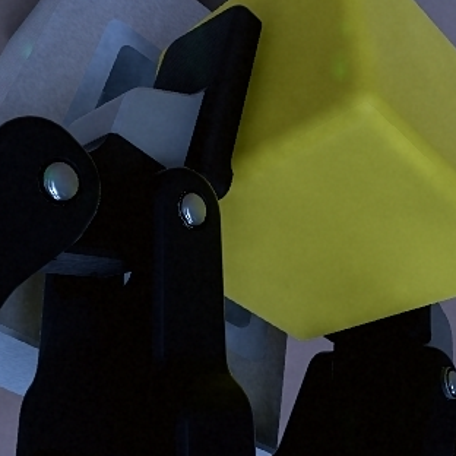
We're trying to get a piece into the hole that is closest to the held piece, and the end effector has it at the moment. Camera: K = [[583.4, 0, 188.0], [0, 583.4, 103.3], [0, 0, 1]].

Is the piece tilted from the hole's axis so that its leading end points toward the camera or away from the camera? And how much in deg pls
8° toward

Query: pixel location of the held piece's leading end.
[224, 190]

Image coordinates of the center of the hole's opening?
[182, 178]

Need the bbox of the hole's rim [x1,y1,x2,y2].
[46, 40, 273, 333]

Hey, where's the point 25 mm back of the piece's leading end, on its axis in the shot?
[317, 142]

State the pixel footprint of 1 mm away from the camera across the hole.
3.1

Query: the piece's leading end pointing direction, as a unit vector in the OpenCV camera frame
[-0.69, 0.46, 0.56]

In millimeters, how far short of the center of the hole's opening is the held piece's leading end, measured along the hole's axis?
10.6 mm

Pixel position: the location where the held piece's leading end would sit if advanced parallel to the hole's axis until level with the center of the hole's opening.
[194, 205]

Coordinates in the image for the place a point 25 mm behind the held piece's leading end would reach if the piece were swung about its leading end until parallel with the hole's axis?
[310, 147]

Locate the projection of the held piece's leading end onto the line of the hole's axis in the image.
[211, 162]
